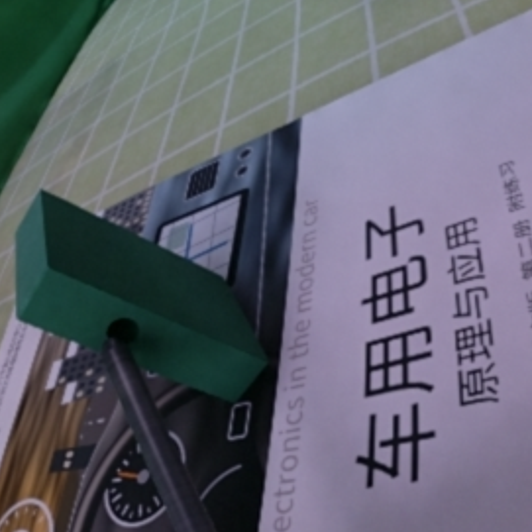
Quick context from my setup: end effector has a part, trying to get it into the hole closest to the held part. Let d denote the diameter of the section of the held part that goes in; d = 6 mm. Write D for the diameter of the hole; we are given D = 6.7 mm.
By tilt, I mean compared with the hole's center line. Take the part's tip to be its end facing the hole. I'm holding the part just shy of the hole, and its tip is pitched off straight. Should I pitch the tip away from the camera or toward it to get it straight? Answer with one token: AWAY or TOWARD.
AWAY
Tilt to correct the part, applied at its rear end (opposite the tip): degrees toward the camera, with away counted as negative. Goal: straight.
11.6°
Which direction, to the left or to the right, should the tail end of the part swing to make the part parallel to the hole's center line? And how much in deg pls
Left, 7.7°
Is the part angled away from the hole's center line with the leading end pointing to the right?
No
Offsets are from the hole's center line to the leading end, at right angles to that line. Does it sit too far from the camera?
Yes.
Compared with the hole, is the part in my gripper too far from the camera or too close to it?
It's too far from the camera.
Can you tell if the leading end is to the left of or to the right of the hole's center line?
Left
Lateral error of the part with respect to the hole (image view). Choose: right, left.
Left
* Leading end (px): (111, 343)
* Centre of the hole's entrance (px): (123, 331)
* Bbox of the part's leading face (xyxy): [100, 335, 123, 352]
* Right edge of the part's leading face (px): (123, 339)
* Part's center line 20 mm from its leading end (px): (145, 419)
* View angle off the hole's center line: 36.6°
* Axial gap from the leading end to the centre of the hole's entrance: 2.1 mm
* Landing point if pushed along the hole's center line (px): (110, 337)
